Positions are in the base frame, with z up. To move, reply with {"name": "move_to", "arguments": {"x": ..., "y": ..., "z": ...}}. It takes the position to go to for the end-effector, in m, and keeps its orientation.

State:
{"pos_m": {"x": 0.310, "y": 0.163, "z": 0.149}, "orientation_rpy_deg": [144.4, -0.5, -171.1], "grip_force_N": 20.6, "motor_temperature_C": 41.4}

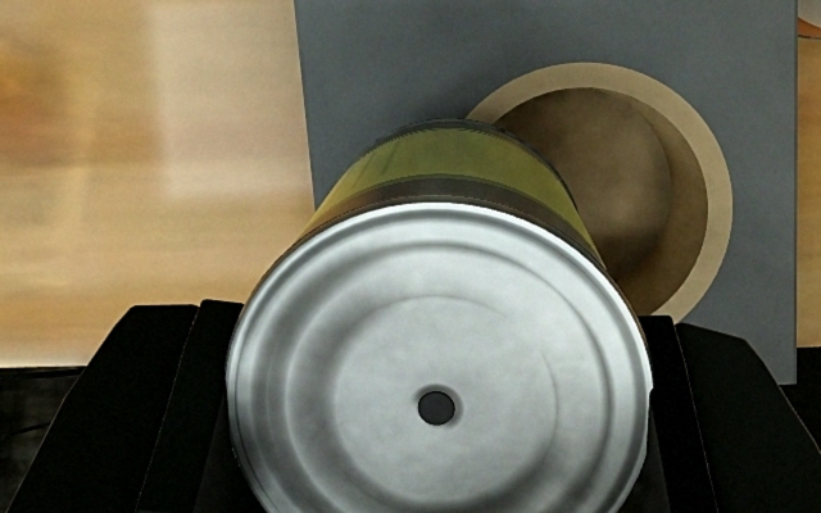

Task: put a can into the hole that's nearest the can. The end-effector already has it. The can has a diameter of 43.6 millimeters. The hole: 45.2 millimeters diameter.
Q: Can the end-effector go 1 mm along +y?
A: {"name": "move_to", "arguments": {"x": 0.310, "y": 0.164, "z": 0.149}}
